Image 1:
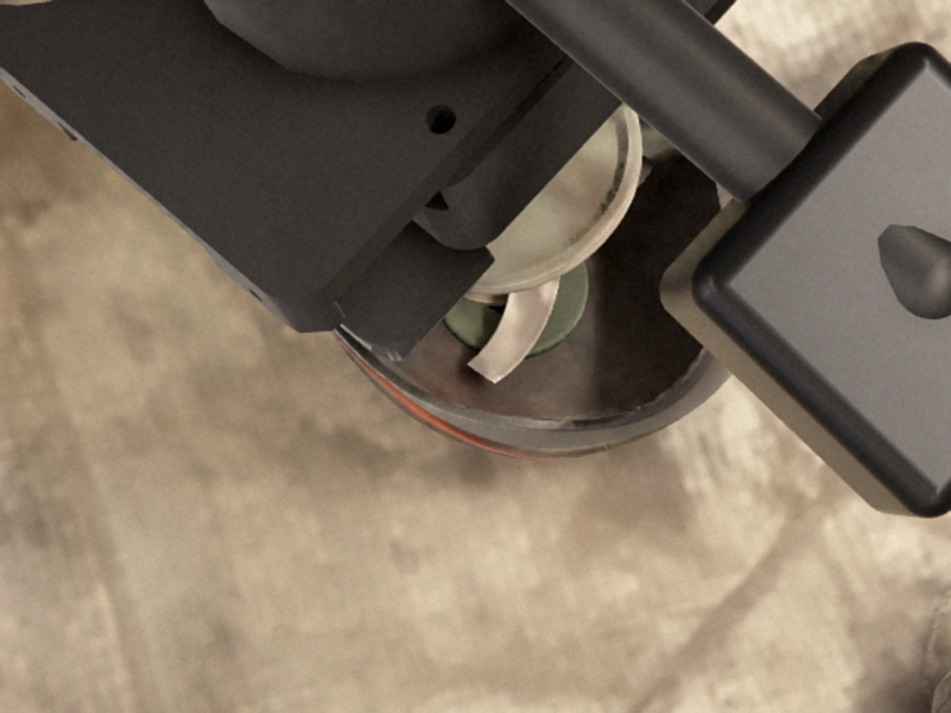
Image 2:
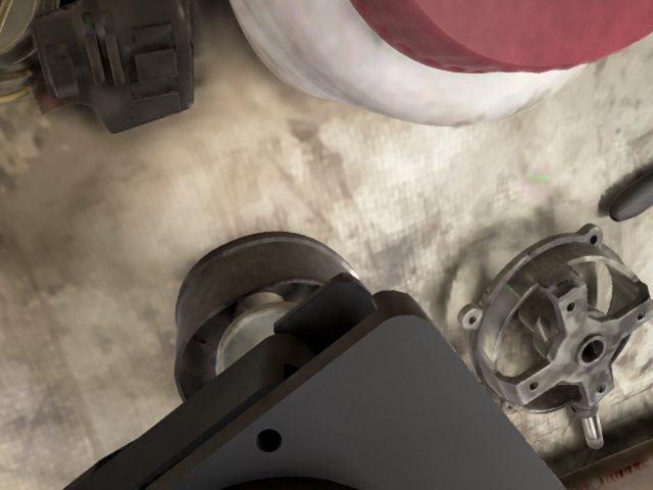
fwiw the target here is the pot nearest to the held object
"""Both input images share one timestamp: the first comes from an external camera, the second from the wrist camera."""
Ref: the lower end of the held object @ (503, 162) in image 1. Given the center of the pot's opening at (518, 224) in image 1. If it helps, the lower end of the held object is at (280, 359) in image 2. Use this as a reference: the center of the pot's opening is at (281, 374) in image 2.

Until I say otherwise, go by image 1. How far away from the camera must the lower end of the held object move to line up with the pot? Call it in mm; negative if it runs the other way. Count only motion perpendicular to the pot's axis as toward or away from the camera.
-8
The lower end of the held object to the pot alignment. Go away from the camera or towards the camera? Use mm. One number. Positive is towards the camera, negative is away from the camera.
8
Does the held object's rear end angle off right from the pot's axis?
No
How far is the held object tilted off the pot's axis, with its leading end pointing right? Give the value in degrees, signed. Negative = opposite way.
9
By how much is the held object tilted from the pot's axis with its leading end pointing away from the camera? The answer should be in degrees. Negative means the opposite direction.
3
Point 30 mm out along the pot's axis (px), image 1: (530, 164)
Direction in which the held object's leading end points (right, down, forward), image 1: [0.11, 0.23, 0.97]
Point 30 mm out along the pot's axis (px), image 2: (301, 424)
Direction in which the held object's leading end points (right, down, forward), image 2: [-0.13, -0.32, 0.94]
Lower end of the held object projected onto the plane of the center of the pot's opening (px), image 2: (277, 352)
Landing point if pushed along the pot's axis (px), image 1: (501, 171)
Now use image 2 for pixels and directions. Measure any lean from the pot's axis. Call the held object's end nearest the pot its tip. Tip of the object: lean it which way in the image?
Left
